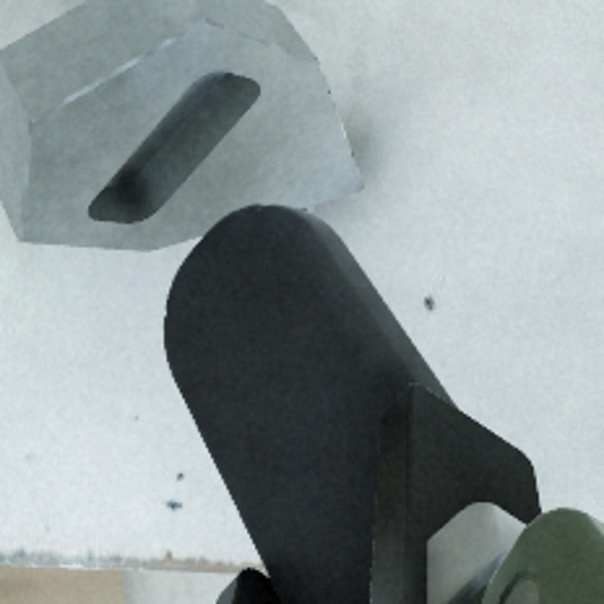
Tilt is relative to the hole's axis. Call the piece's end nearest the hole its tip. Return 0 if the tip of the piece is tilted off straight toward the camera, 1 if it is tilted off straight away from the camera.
1

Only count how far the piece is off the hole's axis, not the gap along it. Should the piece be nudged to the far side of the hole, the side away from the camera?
No

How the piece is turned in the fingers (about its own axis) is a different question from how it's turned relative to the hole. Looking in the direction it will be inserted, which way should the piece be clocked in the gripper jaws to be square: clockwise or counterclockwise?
Counterclockwise
